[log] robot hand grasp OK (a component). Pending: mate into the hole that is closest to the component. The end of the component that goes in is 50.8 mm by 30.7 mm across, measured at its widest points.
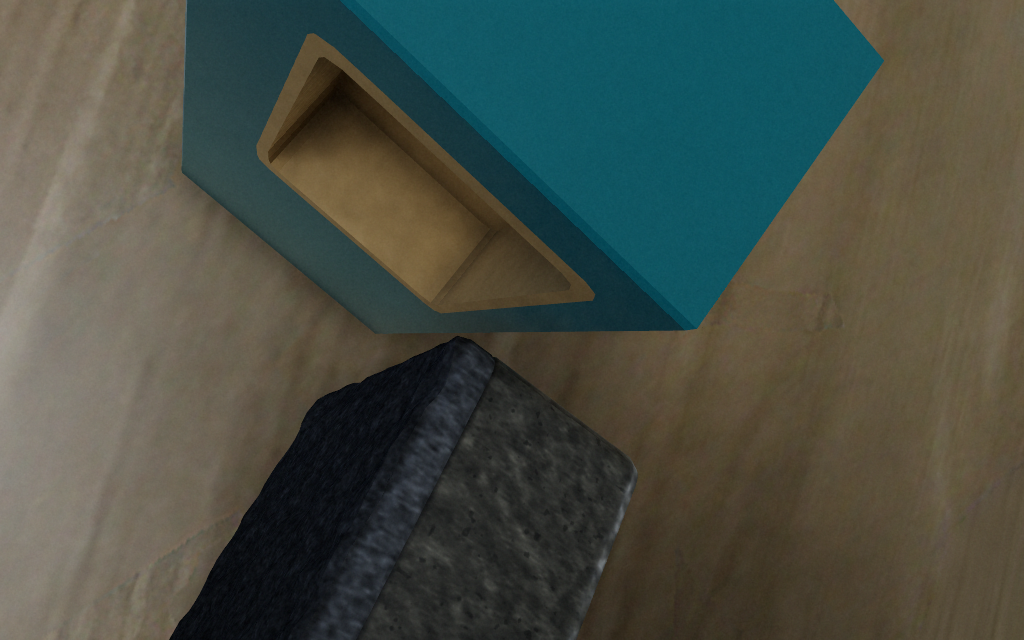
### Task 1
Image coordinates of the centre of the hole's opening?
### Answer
(391, 212)
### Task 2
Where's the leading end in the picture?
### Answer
(463, 420)
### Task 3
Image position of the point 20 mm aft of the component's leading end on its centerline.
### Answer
(398, 547)
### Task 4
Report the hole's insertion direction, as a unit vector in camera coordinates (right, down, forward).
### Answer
[0.59, -0.77, 0.24]
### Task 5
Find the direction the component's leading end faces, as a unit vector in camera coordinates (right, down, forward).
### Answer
[0.40, -0.79, 0.47]
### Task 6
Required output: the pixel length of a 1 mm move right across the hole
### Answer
7.8
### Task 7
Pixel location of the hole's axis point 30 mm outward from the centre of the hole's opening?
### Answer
(236, 394)
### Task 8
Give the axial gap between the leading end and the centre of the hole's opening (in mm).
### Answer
14
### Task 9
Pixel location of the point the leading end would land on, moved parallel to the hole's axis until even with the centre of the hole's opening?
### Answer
(520, 346)
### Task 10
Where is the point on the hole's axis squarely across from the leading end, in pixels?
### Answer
(322, 293)
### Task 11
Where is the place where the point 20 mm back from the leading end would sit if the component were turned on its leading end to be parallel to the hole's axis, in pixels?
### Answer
(375, 536)
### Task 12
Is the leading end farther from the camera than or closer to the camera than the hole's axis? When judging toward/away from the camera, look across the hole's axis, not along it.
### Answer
farther
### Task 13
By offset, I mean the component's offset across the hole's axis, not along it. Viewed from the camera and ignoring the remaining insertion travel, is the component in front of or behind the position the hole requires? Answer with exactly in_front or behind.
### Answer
behind
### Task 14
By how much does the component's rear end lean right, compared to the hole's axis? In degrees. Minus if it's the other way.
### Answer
+8
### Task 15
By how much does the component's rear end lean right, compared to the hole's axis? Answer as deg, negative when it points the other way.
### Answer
+8
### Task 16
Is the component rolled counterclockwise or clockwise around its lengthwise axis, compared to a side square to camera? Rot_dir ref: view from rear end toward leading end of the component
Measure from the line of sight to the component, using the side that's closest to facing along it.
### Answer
clockwise
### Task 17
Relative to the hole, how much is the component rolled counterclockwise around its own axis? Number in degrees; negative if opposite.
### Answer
-1
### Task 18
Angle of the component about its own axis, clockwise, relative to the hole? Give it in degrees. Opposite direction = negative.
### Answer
+1
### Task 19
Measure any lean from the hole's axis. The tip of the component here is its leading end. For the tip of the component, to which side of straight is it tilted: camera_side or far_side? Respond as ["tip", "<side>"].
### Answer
["tip", "far_side"]
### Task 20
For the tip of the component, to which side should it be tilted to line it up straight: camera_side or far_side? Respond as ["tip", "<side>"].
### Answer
["tip", "camera_side"]
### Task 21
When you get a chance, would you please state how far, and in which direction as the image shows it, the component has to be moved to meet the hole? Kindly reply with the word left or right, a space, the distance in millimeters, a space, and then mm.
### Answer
left 25 mm
